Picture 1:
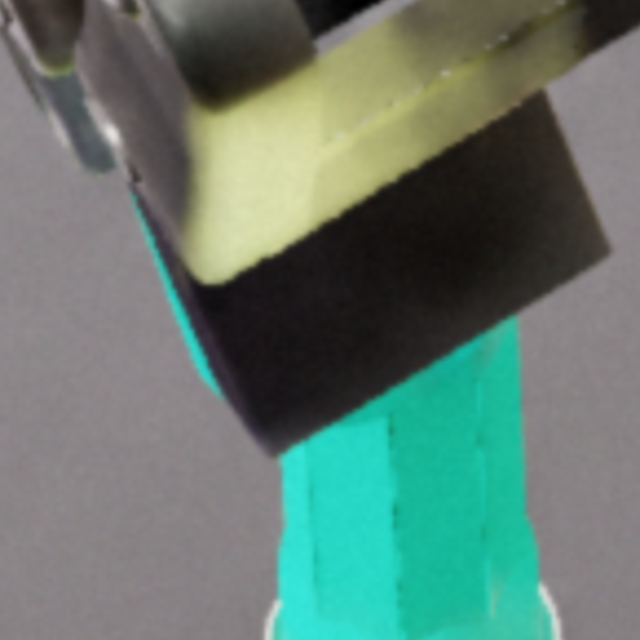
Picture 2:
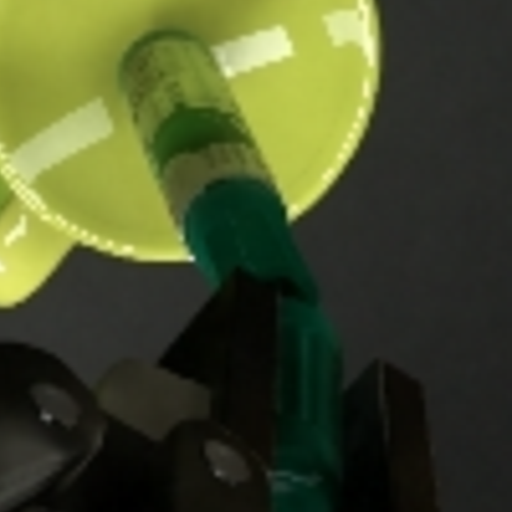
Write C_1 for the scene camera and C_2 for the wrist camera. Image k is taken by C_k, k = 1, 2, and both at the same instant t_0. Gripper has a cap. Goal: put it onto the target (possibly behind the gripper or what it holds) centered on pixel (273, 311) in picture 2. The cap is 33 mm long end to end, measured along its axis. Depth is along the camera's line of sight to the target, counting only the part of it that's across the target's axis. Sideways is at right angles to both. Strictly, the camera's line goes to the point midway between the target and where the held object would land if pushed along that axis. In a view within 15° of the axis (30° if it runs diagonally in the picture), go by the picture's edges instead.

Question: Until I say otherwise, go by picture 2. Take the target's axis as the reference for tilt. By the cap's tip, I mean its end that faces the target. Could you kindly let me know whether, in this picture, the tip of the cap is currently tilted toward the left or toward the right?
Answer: The tip is tilted toward the right.
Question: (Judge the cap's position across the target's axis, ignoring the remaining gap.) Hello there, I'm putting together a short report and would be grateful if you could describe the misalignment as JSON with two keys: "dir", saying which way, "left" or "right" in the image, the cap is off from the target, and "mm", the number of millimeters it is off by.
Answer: {"dir": "left", "mm": 2.1}
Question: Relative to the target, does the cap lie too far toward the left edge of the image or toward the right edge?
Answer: It lies too far toward the left edge.
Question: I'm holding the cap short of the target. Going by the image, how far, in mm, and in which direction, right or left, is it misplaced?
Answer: 2.1 mm, left
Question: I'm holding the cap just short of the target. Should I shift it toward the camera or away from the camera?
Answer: I should shift it toward the camera.
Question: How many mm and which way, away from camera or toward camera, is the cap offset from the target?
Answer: 3.1 mm away from the camera.
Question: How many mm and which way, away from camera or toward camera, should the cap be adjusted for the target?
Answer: 3.1 mm toward the camera.
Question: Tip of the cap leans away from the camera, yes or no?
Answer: No
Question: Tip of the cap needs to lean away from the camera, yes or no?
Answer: Yes
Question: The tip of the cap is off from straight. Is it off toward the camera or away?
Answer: toward
